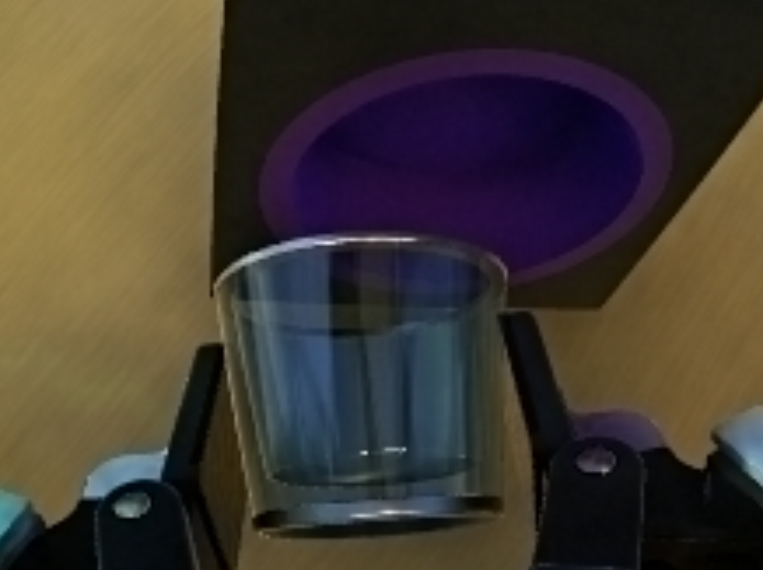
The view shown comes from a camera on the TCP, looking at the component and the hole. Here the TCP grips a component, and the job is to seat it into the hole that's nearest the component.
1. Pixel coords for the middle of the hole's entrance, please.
(469, 195)
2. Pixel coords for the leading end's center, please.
(361, 289)
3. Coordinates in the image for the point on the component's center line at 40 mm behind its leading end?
(379, 527)
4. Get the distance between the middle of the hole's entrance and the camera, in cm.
13.3 cm
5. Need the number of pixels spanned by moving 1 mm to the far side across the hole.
3.6
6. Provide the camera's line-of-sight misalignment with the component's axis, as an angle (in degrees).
70 degrees
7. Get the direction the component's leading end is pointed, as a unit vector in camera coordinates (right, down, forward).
[-0.11, -0.87, 0.48]
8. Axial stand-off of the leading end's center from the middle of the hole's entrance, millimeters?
4.9 mm
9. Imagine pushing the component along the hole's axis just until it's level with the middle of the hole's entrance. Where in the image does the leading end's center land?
(359, 264)
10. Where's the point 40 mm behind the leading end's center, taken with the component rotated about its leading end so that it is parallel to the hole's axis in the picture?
(376, 522)
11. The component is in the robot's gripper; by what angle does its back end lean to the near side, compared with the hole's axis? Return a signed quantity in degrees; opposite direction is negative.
-8
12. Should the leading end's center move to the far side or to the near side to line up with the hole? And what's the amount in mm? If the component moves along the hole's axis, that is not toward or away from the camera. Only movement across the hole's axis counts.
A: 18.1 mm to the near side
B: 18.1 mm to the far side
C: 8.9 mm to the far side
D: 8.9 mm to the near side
A
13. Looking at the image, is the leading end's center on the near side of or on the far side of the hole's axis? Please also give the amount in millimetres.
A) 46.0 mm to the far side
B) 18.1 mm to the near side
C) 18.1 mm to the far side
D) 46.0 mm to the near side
C
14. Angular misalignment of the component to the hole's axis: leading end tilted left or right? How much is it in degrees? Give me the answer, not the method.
0 degrees
